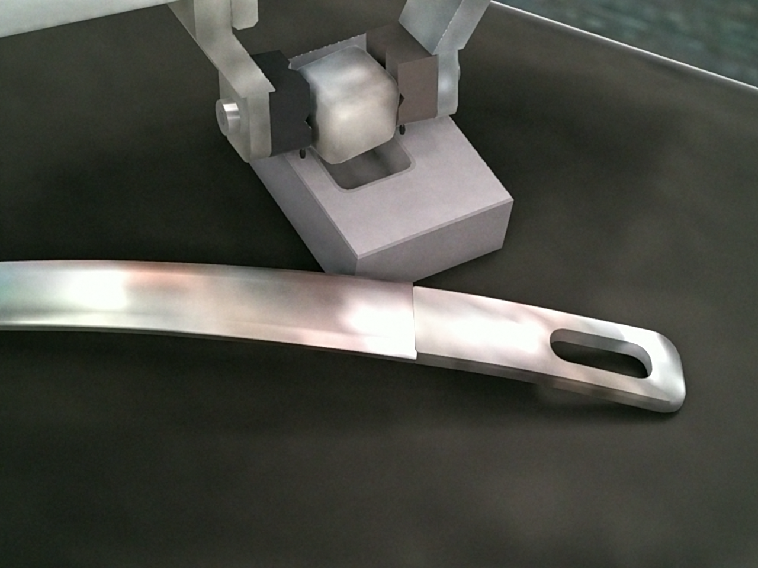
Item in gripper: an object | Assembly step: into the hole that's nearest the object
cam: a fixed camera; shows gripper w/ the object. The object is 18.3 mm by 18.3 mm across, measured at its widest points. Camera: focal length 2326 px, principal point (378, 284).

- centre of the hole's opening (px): (358, 150)
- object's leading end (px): (341, 134)
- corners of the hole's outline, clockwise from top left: (301, 134), (373, 109), (415, 166), (343, 192)
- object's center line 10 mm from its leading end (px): (344, 101)
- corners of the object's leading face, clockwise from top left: (287, 126), (350, 97), (395, 141), (331, 171)

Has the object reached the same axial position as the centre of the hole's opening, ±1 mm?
no
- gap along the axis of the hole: 4.3 mm
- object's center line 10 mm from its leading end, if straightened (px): (345, 103)
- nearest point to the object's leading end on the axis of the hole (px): (360, 137)

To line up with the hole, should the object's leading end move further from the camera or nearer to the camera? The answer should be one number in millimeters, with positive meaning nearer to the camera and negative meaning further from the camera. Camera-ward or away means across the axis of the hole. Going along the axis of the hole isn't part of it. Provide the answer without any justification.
0.2

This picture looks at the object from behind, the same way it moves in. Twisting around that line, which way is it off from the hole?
Counterclockwise.

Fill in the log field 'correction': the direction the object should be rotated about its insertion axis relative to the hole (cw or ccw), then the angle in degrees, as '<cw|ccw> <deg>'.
cw 6

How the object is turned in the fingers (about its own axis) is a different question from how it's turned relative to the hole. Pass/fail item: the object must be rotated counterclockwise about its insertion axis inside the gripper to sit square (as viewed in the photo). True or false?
False

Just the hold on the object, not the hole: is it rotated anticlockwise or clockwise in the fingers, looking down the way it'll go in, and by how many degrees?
Anticlockwise, 14°

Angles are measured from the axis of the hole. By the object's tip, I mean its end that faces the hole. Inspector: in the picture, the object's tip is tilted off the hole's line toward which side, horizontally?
Right

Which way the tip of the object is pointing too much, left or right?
It points too much to the right.

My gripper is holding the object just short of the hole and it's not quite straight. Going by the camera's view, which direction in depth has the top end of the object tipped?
Away from the camera

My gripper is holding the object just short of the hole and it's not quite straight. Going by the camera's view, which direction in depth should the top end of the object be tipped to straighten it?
Toward the camera
